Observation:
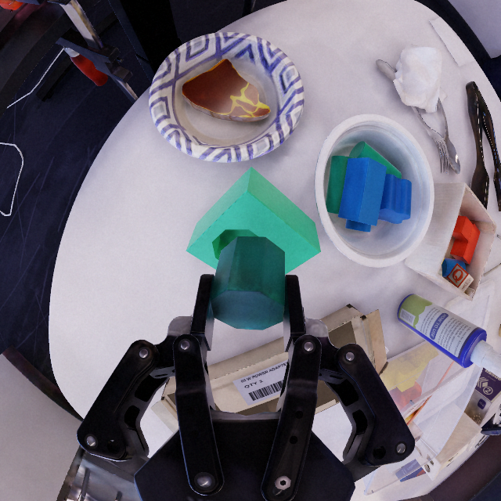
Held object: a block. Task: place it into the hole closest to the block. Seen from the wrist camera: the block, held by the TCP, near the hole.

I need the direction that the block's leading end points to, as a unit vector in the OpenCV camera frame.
[0.10, -0.69, 0.72]
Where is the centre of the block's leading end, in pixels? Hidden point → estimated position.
(253, 259)
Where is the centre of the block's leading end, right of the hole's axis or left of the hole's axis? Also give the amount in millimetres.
Right, 10 mm
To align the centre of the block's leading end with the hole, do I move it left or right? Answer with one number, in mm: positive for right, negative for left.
-10
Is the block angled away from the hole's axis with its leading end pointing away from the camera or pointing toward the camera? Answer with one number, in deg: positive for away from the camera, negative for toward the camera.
-0.8
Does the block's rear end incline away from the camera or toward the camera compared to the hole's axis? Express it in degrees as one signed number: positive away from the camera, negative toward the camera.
0.8
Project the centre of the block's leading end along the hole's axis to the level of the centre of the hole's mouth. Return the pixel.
(255, 232)
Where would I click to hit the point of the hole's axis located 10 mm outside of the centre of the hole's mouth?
(238, 259)
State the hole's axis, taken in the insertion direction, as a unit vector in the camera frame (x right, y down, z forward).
[0.07, -0.68, 0.73]
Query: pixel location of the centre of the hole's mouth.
(239, 250)
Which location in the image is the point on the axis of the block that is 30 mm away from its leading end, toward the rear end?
(248, 299)
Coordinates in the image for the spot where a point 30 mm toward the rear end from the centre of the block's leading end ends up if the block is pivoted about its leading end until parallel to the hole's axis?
(249, 298)
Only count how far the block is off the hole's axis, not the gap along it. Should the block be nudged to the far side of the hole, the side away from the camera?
Yes
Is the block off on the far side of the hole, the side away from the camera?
No
